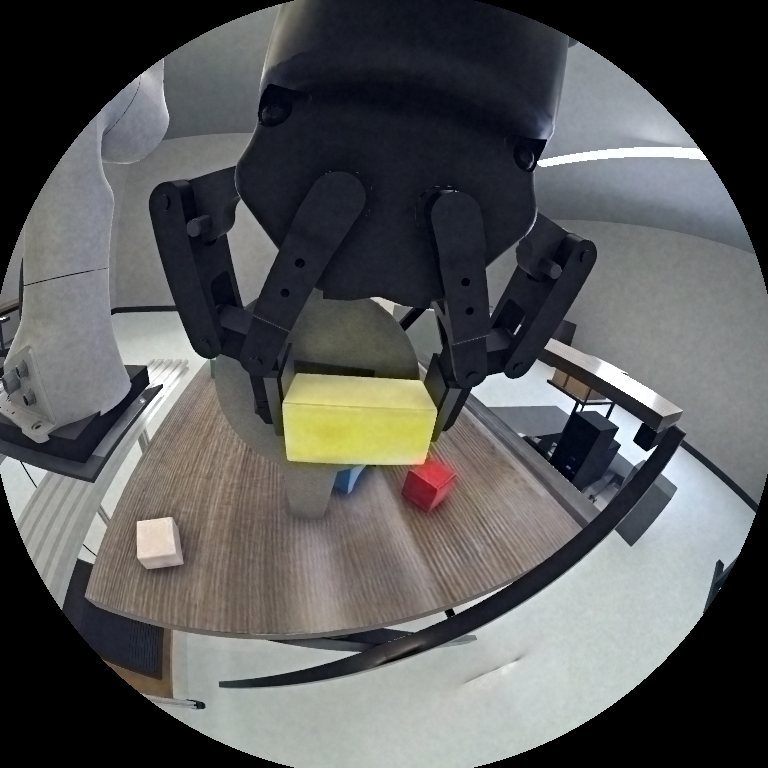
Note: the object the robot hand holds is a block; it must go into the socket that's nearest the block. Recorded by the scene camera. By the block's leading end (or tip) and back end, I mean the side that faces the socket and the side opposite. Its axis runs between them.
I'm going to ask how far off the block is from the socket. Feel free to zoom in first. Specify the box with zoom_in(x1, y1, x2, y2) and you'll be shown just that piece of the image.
zoom_in(190, 210, 560, 580)
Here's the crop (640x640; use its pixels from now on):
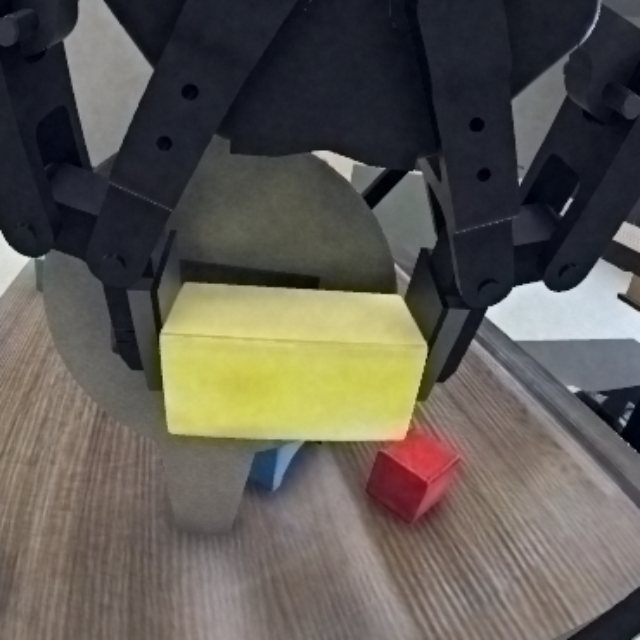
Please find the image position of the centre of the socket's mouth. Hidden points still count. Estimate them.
x=213, y=317
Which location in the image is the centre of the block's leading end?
x=290, y=333
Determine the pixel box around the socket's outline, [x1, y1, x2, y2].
[109, 251, 331, 376]
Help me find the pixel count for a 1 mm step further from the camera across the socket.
3.0
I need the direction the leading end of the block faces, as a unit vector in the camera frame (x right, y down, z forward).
[-0.13, -0.44, 0.89]
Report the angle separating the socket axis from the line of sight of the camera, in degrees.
28°
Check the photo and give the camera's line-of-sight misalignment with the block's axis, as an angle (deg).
30°
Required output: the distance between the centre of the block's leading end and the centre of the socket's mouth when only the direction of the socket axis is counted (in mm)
7.9 mm
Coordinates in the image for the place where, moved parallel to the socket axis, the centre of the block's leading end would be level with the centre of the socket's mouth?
x=288, y=320
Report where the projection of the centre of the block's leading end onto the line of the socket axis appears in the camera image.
x=211, y=330
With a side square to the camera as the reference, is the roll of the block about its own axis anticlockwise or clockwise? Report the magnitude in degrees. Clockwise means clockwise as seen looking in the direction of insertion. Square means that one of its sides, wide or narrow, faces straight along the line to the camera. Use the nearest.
clockwise, 9°
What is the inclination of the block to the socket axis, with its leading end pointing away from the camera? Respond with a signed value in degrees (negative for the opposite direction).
-1
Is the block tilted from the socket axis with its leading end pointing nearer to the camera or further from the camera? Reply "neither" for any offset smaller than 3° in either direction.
neither
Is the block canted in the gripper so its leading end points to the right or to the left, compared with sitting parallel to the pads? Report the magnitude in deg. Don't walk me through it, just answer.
0°
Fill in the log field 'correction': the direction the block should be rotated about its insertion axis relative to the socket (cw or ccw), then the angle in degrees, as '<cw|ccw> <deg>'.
cw 4
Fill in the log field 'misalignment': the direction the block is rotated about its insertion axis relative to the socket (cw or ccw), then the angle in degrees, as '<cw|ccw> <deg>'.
ccw 4
